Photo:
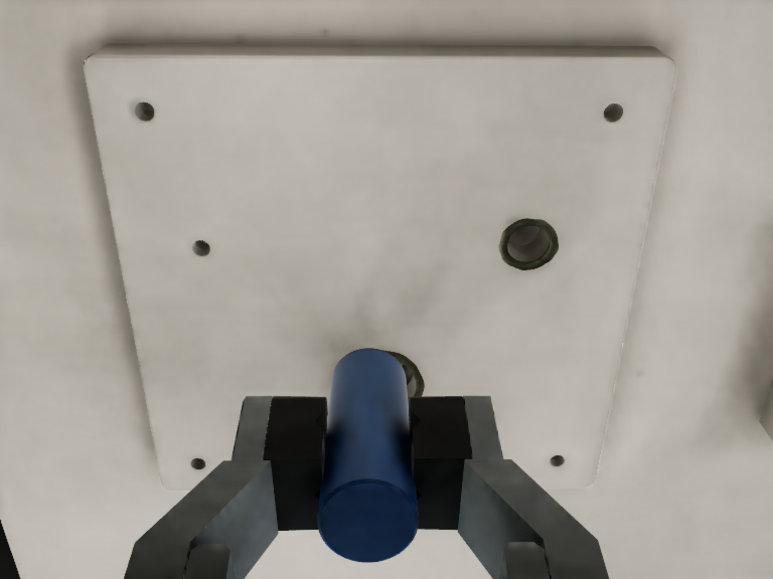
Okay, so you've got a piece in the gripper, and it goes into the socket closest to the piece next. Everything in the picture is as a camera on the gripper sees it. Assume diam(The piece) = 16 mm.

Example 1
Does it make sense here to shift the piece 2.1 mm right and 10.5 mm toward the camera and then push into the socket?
No. That move goes the wrong way. Tilt the piece's tail end 10° away from the camera, pivoting on its leading end. Move the piece 2.1 mm right and 10.5 mm away from the camera. Then slide it straight in.
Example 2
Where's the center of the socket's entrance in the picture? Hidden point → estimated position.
[378, 387]
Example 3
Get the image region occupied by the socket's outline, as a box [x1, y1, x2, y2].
[341, 357, 415, 417]
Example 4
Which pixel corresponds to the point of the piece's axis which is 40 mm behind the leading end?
[368, 489]
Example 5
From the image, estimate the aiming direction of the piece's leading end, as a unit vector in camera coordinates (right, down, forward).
[-0.02, -0.35, 0.94]
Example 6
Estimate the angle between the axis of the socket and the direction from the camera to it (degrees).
38°
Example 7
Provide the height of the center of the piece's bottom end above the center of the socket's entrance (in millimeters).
11.0 mm
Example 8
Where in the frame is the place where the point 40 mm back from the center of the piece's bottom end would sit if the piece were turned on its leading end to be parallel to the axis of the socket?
[369, 521]
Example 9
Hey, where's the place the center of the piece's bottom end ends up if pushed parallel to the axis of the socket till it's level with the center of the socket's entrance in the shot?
[368, 351]
